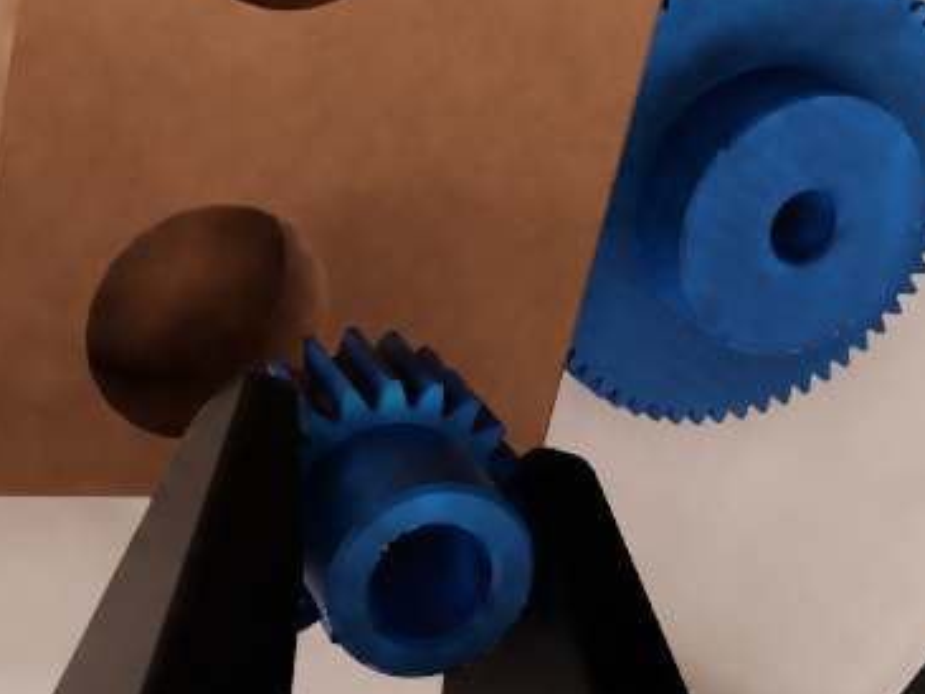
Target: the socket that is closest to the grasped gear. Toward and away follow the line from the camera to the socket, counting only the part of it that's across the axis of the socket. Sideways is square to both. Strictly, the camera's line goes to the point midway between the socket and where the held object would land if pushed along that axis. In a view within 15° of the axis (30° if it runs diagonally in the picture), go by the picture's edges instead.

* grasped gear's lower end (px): (344, 455)
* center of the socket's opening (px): (210, 324)
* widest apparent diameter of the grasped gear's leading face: 277 px
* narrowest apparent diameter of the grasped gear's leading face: 237 px
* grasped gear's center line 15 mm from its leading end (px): (407, 546)
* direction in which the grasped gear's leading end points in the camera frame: [-0.24, -0.31, 0.92]
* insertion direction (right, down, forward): [-0.32, -0.35, 0.88]
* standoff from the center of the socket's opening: 31.8 mm
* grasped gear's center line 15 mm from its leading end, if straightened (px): (423, 553)

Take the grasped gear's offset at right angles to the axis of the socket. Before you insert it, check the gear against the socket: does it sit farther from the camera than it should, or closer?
Closer

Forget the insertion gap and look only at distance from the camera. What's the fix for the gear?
Move it away from the camera.

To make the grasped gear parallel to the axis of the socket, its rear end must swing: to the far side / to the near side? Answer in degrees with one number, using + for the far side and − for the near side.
5

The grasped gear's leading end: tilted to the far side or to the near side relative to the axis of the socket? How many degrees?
5 degrees to the far side

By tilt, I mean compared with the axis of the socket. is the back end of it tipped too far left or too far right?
left

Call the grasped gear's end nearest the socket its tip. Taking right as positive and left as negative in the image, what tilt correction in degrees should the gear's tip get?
-2°
